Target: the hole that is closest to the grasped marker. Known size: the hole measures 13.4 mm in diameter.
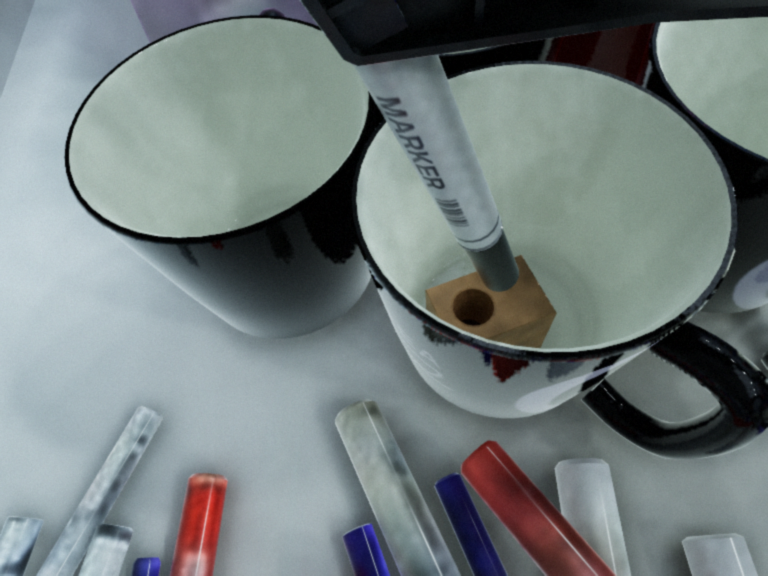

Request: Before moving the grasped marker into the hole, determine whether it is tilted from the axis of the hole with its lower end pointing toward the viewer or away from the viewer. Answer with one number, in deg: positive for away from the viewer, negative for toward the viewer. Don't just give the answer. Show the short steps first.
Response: Lower end at (500, 275)
50 mm back along its center line: (452, 176)
If it were straight, that would be at (529, 141)
The difference has a component of 34.5 px toward the viewer
At about 4.03 px/mm, that's 34.5 / 4.03 = 8.6 mm
Its upper end leans asin(8.6 / 50) = 10° that way, so its lower end points away from the viewer
Answer: +10
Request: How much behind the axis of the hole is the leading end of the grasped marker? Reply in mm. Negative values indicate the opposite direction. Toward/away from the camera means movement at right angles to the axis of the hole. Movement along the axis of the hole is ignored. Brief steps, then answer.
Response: Lower end at (500, 275), hole at (473, 306)
Gap along the axis ≈ 28.9 mm
Pushed straight in, it lands at (490, 319)
Its miss has a component of 9.7 px toward the viewer
Scale that way ≈ 2.74 px/mm
Offset = 9.7 / 2.74 = 3.5 mm
Answer: -3.5
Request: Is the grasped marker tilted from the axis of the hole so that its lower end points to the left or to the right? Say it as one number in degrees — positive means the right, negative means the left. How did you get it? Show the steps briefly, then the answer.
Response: Lower end at (500, 275)
50 mm back along its center line: (452, 176)
If it were straight, that would be at (529, 141)
The difference has a component of 69.3 px to the left
At about 5.37 px/mm, that's 69.3 / 5.37 = 12.9 mm
Its upper end leans asin(12.9 / 50) = 15° that way, so its lower end points to the right
Answer: +15
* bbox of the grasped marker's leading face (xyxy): [481, 258, 519, 292]
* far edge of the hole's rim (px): (476, 289)
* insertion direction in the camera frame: [0.09, 0.48, 0.87]
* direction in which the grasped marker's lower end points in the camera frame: [0.38, 0.35, 0.86]
